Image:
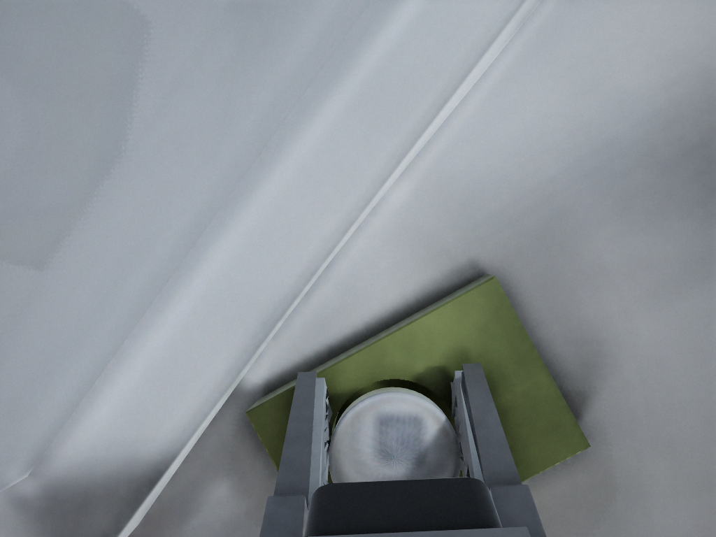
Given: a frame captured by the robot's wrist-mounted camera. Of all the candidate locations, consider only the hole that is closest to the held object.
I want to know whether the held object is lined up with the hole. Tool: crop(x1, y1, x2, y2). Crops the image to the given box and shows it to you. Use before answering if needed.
crop(280, 270, 520, 510)
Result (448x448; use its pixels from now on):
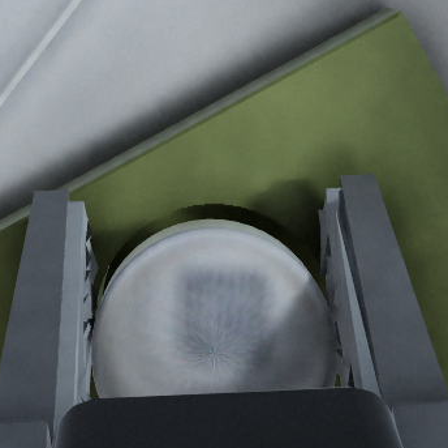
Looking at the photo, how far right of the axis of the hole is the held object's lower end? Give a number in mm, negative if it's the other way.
-0.2
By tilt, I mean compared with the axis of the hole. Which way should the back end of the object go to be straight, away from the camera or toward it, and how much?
Away from the camera, 7.4 degrees.
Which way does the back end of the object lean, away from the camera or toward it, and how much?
Toward the camera, 7.4 degrees.
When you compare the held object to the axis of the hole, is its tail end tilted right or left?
right
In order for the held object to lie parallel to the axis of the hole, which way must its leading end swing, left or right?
right
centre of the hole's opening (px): [214, 324]
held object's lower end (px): [212, 336]
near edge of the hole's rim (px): [226, 204]
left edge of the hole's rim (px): [95, 309]
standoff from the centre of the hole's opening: 7.1 mm
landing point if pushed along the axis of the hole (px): [213, 322]
